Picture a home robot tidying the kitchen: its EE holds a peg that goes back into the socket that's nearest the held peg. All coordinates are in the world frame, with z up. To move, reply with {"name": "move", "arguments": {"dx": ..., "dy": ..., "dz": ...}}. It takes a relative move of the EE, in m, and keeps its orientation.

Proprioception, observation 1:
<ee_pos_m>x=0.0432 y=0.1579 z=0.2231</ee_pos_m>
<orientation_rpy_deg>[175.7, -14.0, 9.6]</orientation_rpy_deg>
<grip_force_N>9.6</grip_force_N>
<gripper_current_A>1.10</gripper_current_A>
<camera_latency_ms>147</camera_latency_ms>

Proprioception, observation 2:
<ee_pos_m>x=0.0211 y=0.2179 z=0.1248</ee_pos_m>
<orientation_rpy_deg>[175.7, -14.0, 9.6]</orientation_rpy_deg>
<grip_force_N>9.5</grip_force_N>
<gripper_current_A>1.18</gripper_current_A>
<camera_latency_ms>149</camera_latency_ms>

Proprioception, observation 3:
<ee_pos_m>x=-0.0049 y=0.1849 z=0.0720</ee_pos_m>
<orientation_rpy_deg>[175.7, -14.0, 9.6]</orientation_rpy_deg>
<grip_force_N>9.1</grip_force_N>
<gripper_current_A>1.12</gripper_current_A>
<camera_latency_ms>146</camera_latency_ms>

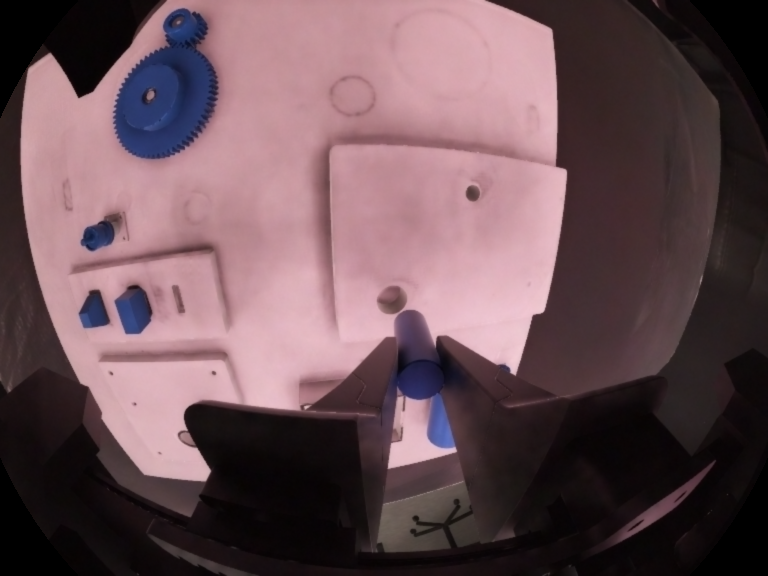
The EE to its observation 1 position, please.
{"name": "move", "arguments": {"dx": 0.0481, "dy": -0.0270, "dz": 0.1511}}

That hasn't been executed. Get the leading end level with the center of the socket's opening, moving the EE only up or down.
{"name": "move", "arguments": {"dx": 0.0000, "dy": 0.0000, "dz": -0.0242}}
